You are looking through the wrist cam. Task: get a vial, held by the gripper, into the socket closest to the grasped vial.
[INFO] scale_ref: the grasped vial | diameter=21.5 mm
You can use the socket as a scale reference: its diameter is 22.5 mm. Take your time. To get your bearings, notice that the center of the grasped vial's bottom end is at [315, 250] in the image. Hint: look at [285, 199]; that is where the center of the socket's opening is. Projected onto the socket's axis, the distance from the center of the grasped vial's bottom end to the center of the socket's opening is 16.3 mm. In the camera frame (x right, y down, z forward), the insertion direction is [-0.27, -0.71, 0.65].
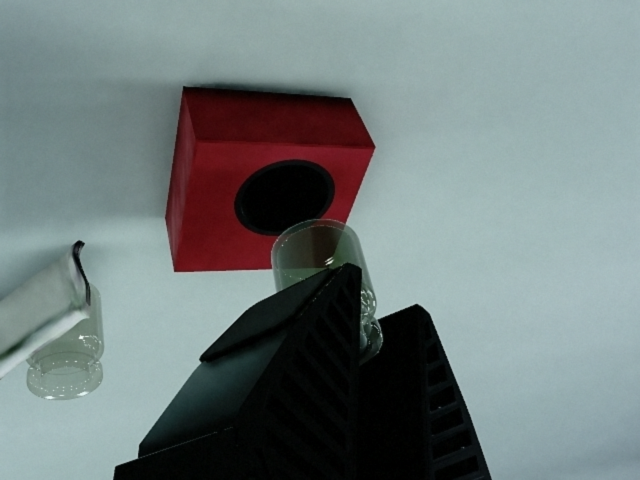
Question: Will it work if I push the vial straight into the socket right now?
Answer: Not yet. Tilt the vial's back end 6 deg right and 4 deg farther from the camera, pivoting on its leading end. Move the vial 2.8 mm left and 3.1 mm closer to the camera. Then push it straight in.
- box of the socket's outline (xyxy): [241, 164, 328, 231]
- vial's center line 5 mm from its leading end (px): [318, 265]
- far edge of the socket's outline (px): [295, 227]
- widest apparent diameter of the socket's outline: 90 px
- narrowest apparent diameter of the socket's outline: 63 px
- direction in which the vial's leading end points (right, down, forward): [-0.16, -0.70, 0.69]
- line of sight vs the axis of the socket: 45 deg
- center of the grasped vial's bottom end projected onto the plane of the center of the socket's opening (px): [298, 203]
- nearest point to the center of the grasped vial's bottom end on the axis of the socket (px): [301, 246]
